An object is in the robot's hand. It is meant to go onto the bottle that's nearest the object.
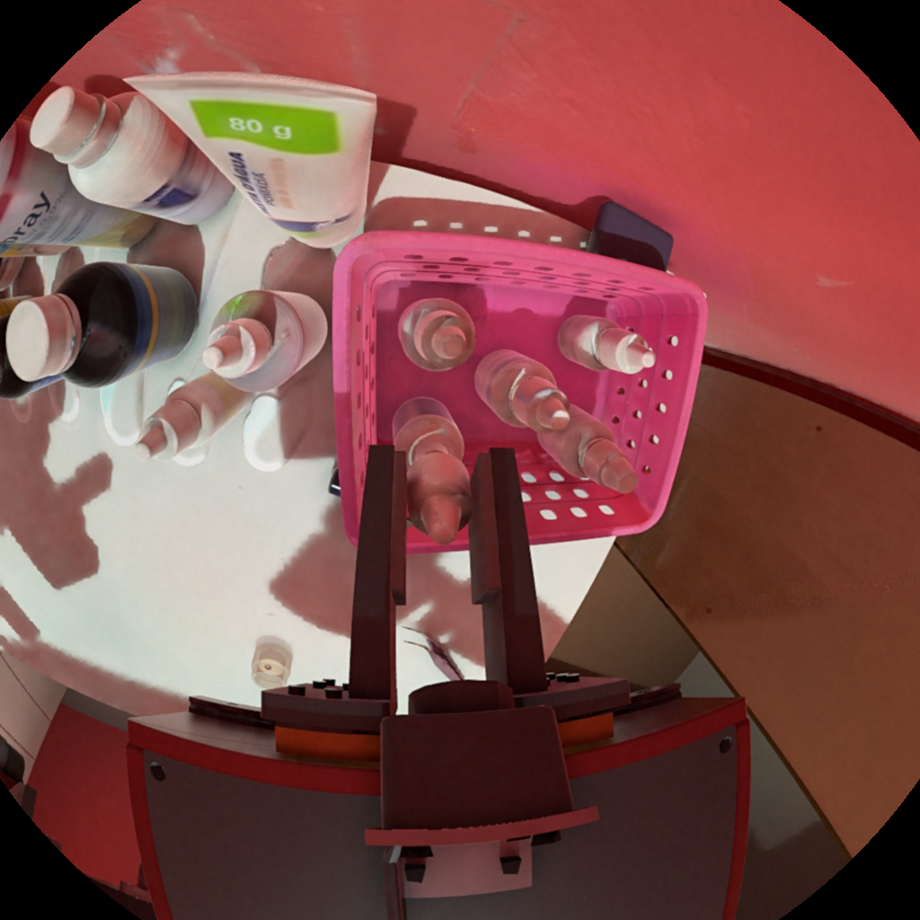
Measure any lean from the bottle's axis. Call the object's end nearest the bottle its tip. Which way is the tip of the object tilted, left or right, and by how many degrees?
Right, 4.6 degrees

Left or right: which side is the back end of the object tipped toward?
Left

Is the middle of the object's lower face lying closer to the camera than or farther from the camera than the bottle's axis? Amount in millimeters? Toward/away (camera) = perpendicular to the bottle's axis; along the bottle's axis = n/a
closer, 8.4 mm
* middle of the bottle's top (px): (434, 466)
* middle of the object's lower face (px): (437, 481)
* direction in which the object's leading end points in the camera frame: [-0.10, -0.41, 0.91]
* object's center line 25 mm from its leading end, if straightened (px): (450, 525)
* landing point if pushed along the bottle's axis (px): (427, 447)
